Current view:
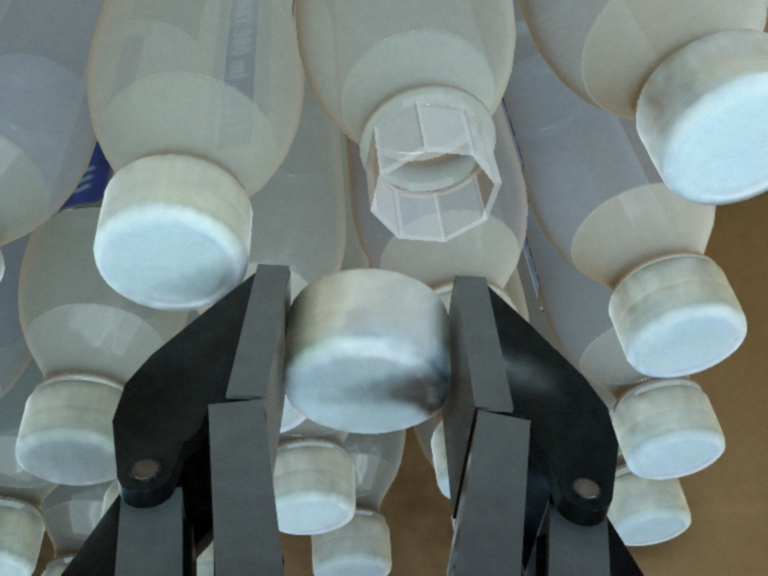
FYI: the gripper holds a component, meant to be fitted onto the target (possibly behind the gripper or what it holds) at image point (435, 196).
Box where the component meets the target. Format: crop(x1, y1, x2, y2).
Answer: crop(120, 0, 530, 410)
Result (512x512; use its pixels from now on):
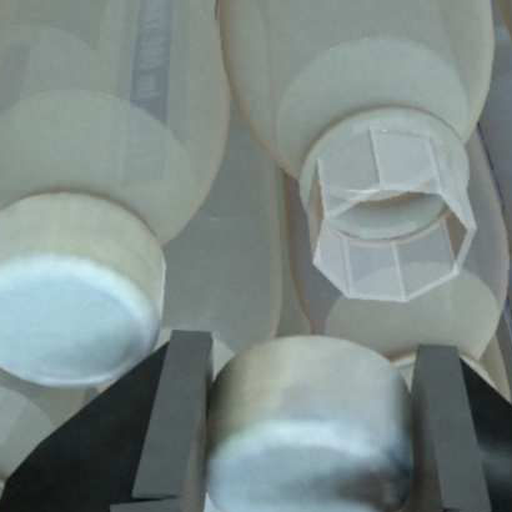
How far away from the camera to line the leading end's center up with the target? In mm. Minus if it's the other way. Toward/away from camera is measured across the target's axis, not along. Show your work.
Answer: Leading end at [310, 399], target at [394, 245]
Gap along the axis ≈ 17.7 mm
Pushed straight on, it lands at [303, 320]
Its miss has a component of 61.7 px further from the camera
Scale that way ≈ 4.22 px/mm
Offset = 61.7 / 4.22 = 14.6 mm
Answer: -14.6
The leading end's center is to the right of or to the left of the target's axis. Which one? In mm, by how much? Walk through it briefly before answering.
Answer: Leading end at [310, 399], target at [394, 245]
Gap along the axis ≈ 17.7 mm
Pushed straight on, it lands at [303, 320]
Its miss has a component of 100.0 px to the left
Scale that way ≈ 5.93 px/mm
Offset = 100.0 / 5.93 = 16.9 mm
Answer: 16.9 mm left
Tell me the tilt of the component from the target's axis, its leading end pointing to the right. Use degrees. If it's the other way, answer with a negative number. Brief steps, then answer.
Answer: Leading end at [310, 399]
10 mm back along its center line: [308, 450]
If it were straight, that would be at [315, 450]
The difference has a component of 6.3 px to the left
At about 6.43 px/mm, that's 6.3 / 6.43 = 1.0 mm
Its back end leans asin(1.0 / 10) = 6° that way, so its leading end points to the right
Answer: 6
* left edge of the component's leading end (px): [212, 405]
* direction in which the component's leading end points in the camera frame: [0.01, -0.76, 0.65]
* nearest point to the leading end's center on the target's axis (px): [409, 325]
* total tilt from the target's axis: 6°
